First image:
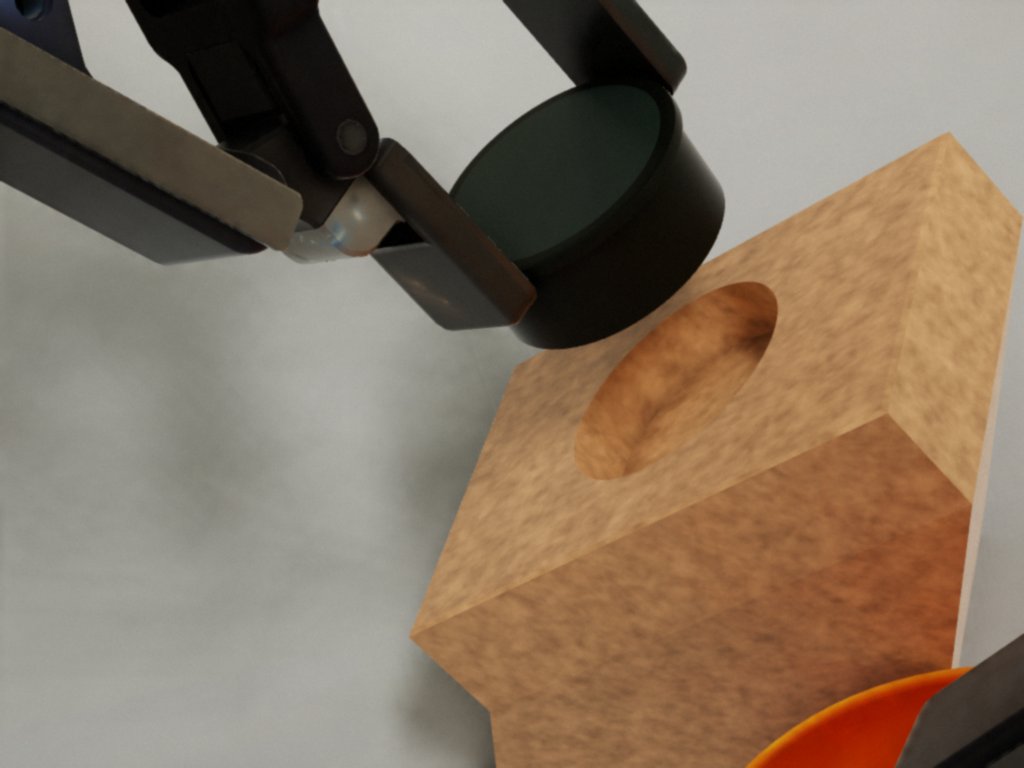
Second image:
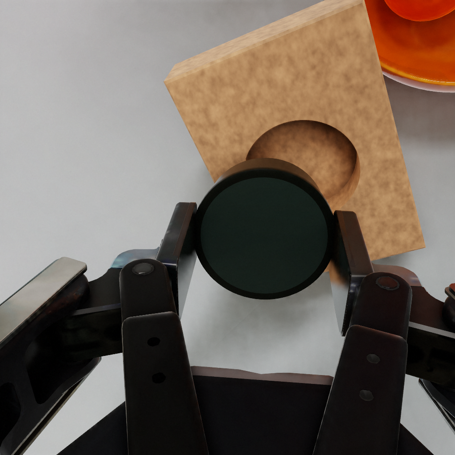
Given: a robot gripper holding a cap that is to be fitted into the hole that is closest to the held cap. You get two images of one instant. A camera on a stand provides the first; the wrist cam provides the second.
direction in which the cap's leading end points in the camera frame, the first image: [0.53, 0.65, 0.54]
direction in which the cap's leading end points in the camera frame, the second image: [0.10, -0.38, 0.92]
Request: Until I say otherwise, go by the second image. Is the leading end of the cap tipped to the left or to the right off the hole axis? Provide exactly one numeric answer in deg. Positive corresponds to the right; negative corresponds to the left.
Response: -1.1
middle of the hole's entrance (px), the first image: (673, 379)
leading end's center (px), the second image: (264, 216)
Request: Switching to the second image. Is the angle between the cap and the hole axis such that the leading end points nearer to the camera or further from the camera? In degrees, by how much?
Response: 12.7 degrees further
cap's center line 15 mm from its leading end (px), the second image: (263, 232)
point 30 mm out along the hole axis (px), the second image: (302, 218)
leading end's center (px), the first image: (613, 254)
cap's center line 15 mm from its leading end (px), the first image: (567, 193)
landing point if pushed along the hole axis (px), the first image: (683, 328)
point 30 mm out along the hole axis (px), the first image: (557, 258)
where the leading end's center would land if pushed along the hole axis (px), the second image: (266, 189)
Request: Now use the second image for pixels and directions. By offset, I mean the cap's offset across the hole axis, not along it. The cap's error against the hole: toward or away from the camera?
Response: Away
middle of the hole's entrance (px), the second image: (300, 174)
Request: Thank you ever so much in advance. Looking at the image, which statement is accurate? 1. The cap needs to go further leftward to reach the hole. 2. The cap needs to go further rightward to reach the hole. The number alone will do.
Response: 2
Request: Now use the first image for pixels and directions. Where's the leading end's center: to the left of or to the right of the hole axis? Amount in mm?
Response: 7.2 mm right
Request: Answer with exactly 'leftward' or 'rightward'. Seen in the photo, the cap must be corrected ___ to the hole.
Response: leftward
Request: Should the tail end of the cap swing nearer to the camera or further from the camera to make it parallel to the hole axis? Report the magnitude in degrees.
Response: 11.3 degrees further
